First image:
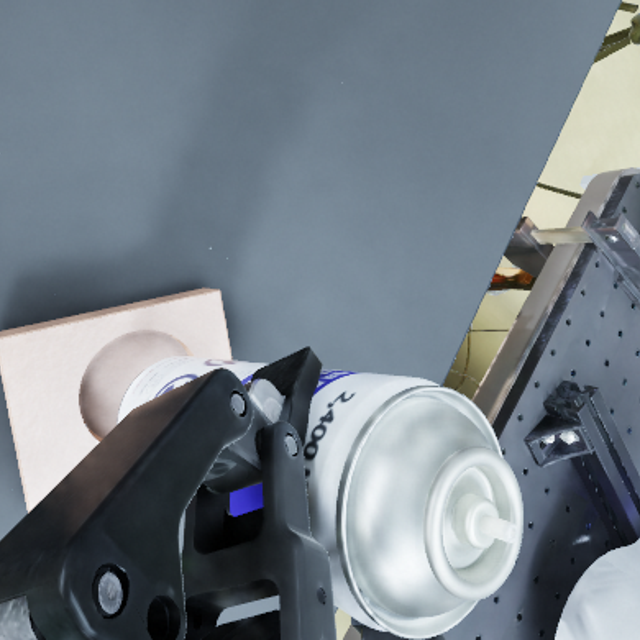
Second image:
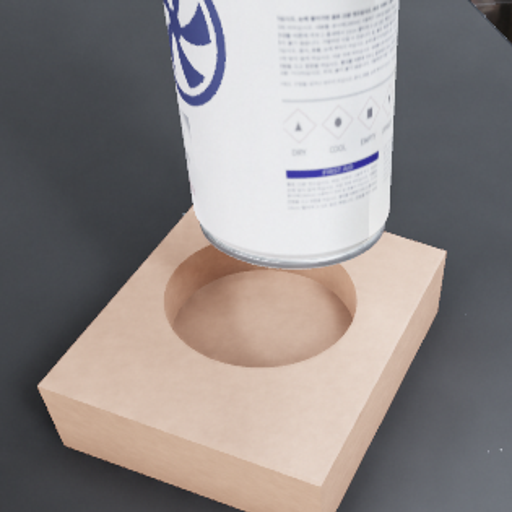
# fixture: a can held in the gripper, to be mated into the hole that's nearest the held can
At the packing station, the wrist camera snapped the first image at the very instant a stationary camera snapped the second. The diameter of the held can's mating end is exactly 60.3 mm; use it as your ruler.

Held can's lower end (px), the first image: x=175, y=417
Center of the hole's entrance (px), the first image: x=143, y=391
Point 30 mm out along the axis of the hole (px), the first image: x=156, y=404
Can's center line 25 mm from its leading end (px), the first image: x=195, y=424
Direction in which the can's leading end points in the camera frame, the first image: [-0.53, 0.13, 0.84]
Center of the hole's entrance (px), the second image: x=261, y=297
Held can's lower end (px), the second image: x=293, y=220
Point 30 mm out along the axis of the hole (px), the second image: x=255, y=223
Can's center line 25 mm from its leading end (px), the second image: x=289, y=140
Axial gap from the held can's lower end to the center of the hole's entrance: 29.0 mm
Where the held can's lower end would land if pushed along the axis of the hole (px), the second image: x=296, y=291
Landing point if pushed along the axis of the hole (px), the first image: x=161, y=404

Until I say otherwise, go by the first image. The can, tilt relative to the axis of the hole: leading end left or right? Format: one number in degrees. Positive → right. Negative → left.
-7.0

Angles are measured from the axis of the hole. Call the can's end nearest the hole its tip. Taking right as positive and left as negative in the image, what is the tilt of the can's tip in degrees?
-7.0°

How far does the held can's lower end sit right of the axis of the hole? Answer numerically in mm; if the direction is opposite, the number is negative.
9.5

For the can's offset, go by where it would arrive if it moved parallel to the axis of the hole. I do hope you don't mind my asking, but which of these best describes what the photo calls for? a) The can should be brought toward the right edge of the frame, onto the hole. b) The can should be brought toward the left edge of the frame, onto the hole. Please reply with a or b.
b

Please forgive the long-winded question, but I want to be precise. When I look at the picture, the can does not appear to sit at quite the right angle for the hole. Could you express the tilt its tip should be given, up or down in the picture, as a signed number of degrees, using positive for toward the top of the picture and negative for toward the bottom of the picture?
+5.4°

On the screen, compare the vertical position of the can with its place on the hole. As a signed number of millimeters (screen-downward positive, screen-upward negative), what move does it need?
-7.8 mm

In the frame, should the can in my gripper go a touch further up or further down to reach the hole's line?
up
